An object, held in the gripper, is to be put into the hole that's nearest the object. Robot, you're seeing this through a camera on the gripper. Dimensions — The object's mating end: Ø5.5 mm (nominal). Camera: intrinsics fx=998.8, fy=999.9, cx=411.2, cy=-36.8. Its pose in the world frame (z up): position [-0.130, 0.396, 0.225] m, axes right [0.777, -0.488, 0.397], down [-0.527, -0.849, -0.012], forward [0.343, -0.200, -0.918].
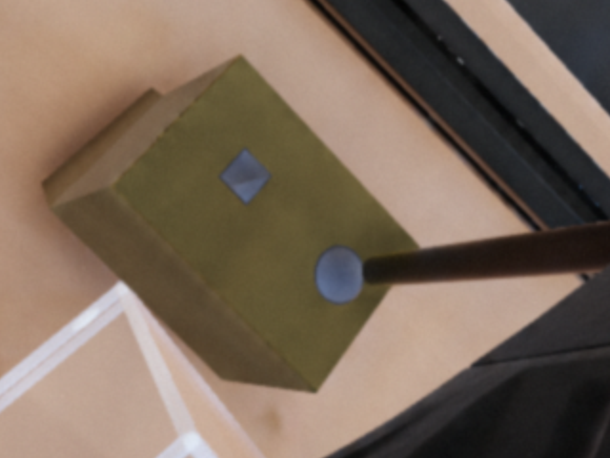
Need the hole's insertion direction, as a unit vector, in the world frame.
[-0.28, -0.14, -0.95]

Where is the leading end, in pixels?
(370, 271)

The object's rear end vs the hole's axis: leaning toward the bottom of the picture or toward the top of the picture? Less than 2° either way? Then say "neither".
neither

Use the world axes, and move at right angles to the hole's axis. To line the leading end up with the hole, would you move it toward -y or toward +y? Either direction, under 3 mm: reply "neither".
neither

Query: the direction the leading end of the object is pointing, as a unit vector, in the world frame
[-0.30, -0.15, -0.94]

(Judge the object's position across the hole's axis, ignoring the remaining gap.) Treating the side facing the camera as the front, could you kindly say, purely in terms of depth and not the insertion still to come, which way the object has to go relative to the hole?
Toward the front

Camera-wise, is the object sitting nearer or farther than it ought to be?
farther

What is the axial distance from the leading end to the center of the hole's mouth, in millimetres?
7.8 mm

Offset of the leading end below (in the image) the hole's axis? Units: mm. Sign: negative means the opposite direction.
-0.2

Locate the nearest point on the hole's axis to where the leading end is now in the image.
(362, 273)

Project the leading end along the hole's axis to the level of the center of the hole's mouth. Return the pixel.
(348, 273)

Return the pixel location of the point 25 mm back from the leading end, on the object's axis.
(457, 262)
